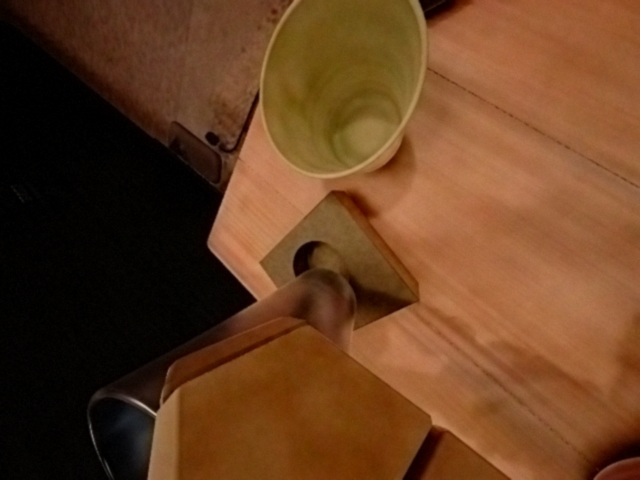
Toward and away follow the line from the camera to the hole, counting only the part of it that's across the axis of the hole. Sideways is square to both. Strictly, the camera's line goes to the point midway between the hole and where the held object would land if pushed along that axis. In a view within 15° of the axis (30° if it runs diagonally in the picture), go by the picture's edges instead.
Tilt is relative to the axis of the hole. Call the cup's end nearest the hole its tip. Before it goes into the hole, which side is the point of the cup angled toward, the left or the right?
It's angled toward the left.
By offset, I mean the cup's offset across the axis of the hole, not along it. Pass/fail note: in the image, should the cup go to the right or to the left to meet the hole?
To the left
